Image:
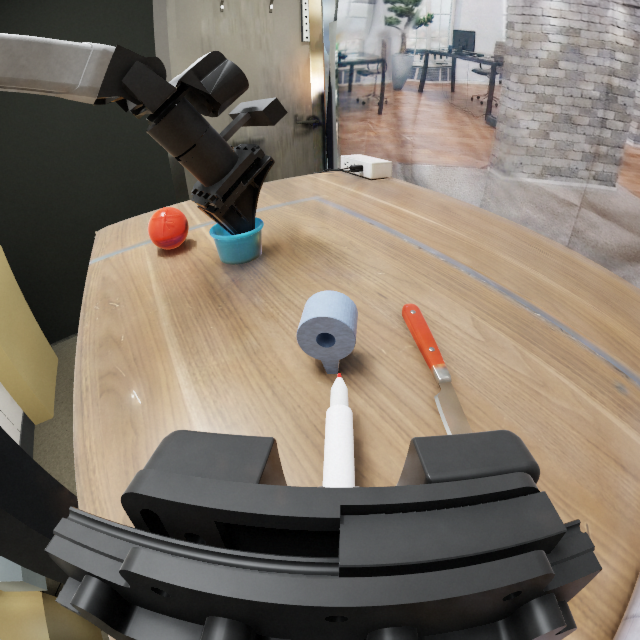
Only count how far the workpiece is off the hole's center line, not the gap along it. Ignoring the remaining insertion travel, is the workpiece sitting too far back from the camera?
Yes.
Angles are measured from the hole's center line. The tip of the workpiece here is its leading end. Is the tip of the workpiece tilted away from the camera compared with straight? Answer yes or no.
yes
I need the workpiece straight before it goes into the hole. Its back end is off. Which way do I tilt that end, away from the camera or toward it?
Away from the camera.
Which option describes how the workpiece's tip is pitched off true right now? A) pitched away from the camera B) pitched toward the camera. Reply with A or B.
A
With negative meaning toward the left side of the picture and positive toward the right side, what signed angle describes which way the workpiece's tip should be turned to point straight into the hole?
+4.6°
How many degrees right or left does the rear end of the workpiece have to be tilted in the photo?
4.6° left.
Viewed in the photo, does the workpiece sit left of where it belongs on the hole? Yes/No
No
